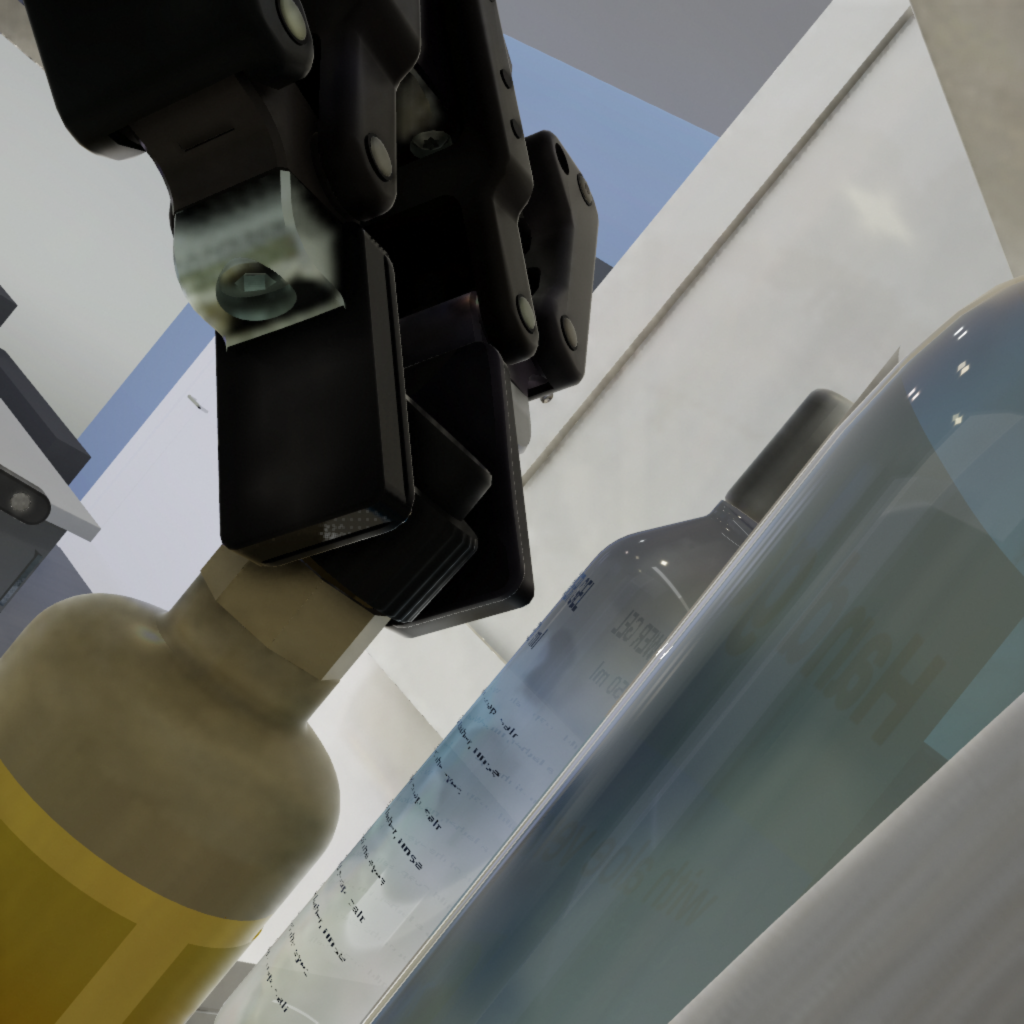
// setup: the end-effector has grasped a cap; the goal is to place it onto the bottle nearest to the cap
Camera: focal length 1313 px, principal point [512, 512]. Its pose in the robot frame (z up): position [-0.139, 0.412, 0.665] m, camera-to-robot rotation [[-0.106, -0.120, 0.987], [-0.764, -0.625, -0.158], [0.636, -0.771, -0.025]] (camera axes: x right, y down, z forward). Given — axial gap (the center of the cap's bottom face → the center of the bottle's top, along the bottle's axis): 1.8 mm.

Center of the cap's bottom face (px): [328, 549]
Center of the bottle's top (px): [323, 562]
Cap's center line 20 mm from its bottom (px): [437, 431]
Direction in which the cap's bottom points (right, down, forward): [-0.68, 0.73, 0.04]
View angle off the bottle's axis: 81.7 degrees
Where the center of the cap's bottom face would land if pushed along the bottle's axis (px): [320, 560]

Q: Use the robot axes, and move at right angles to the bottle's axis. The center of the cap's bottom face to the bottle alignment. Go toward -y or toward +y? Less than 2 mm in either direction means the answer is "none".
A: none

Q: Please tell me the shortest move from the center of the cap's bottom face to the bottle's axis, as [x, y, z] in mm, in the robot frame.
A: [0.5, -0.6, 0.0]

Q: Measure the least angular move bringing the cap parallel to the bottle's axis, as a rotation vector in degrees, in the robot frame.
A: [-3, 1, 0]

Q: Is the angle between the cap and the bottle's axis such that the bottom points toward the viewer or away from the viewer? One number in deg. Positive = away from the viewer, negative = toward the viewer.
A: 1.2

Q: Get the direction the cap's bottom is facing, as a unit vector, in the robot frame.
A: [0.02, 0.05, -1.00]
